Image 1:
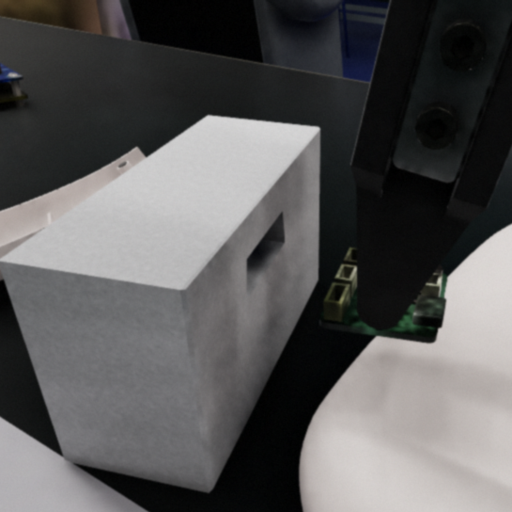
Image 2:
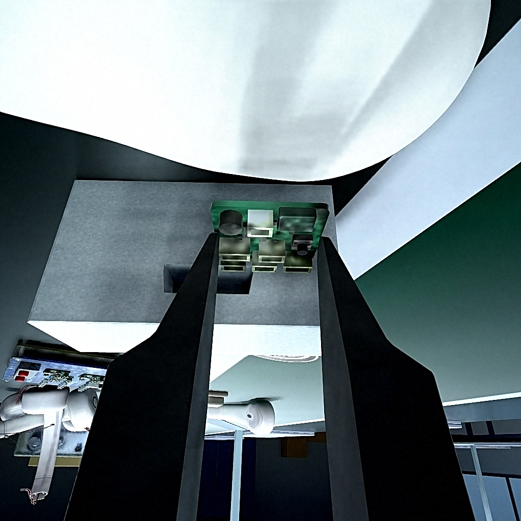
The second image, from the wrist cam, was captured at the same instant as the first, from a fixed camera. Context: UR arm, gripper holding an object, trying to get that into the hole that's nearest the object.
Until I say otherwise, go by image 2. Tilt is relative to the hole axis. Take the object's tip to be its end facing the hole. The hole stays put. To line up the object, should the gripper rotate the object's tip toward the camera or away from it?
Rotate the tip 2° toward the camera.
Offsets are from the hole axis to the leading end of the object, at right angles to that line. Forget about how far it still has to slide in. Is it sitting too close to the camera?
Yes
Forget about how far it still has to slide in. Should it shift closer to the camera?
No
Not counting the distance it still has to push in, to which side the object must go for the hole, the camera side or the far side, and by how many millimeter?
To the far side, 7.8 mm.
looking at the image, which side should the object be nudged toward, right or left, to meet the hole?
left
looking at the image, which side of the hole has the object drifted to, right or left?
right
